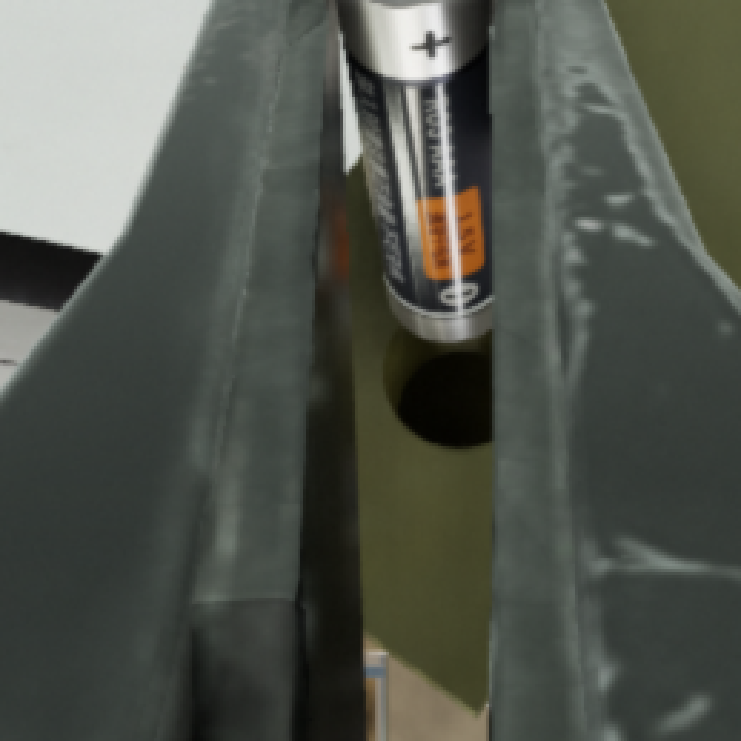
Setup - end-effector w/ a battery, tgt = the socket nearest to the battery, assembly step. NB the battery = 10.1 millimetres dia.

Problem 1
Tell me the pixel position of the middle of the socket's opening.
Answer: (459, 372)
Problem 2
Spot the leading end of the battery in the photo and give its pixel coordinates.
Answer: (450, 292)
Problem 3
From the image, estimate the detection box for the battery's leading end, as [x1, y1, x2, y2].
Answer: [388, 239, 512, 346]
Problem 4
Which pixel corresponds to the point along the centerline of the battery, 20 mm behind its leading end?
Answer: (433, 149)
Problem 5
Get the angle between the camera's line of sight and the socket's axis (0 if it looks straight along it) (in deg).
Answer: 10
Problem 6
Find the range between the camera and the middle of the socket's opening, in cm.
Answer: 14.9 cm
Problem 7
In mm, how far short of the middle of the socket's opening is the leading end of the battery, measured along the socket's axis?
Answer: Unclear from nearly end-on: about 0 to 12 mm. A look from the side would help.
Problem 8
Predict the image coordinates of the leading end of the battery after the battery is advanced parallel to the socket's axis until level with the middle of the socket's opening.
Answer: (451, 305)
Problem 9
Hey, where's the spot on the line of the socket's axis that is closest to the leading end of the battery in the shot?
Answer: (458, 360)
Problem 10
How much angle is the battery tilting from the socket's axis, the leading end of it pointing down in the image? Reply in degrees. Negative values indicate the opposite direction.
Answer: 18
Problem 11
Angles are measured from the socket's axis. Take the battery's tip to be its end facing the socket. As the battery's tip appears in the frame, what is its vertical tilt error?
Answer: Tip tilted down
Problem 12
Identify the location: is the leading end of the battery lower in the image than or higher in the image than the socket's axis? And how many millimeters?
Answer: 5.6 mm higher
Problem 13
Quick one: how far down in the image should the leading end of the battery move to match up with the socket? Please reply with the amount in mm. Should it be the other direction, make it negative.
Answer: 5.6
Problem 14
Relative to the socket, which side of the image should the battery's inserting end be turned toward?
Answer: Left
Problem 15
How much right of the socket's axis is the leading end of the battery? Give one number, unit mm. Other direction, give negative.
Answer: -0.6
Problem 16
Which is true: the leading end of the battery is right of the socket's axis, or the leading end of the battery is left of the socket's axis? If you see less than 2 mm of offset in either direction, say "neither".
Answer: neither
